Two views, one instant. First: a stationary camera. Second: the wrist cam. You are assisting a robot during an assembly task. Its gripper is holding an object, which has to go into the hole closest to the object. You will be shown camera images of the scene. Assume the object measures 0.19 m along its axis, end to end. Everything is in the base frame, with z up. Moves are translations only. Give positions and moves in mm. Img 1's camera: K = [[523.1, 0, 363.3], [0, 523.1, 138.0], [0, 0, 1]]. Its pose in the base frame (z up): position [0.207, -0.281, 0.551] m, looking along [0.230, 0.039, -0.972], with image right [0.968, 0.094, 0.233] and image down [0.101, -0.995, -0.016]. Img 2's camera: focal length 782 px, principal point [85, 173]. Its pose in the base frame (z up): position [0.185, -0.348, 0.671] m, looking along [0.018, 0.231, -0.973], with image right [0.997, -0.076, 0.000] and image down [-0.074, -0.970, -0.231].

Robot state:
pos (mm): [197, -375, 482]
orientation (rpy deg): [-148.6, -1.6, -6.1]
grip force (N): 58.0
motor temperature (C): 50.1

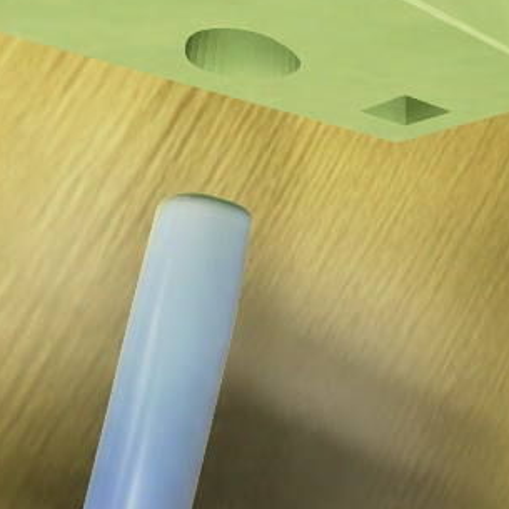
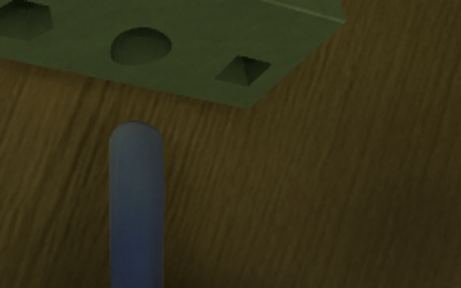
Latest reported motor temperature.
50.1 C
